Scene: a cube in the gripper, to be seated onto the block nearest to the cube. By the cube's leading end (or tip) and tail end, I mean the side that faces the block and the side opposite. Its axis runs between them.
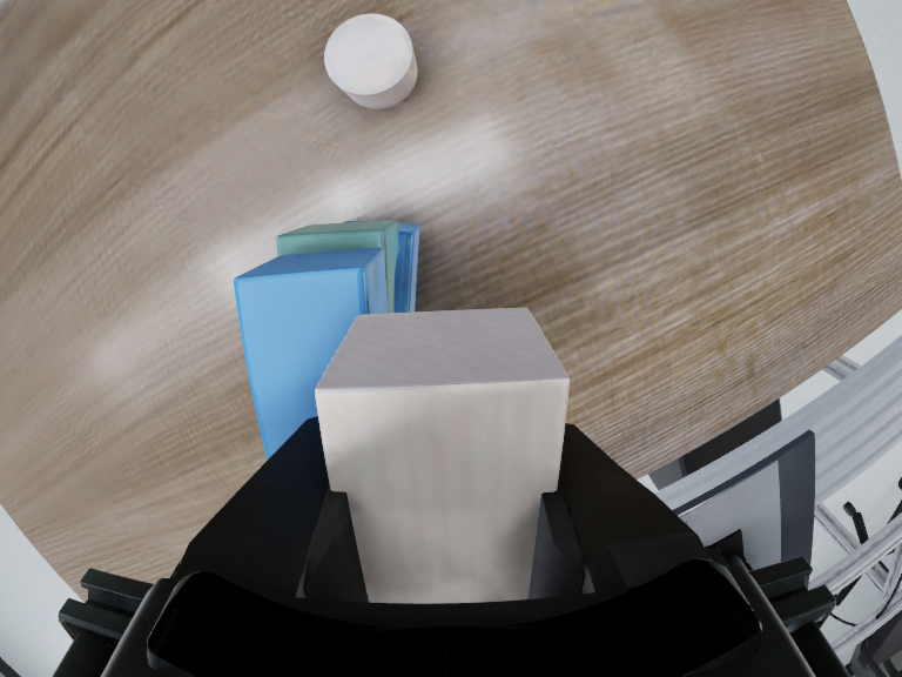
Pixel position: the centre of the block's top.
(312, 409)
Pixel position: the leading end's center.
(445, 457)
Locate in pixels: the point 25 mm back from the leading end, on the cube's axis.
(446, 549)
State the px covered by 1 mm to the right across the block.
4.4
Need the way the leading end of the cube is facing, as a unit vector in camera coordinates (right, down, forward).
[-0.02, -0.34, 0.94]
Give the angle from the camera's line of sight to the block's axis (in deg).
32°
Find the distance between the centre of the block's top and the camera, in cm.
10.6 cm
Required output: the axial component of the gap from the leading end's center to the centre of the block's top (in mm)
13.7 mm
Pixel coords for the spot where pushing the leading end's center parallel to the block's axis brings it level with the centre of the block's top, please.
(444, 423)
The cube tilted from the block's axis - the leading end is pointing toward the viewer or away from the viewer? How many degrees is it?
toward, 1°
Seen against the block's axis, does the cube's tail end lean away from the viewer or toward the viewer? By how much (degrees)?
away, 1°
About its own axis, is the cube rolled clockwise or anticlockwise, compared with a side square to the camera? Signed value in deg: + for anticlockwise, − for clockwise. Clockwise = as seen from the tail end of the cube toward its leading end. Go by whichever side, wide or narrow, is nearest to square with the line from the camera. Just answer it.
0
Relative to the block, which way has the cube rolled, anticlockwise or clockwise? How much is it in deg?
clockwise, 1°
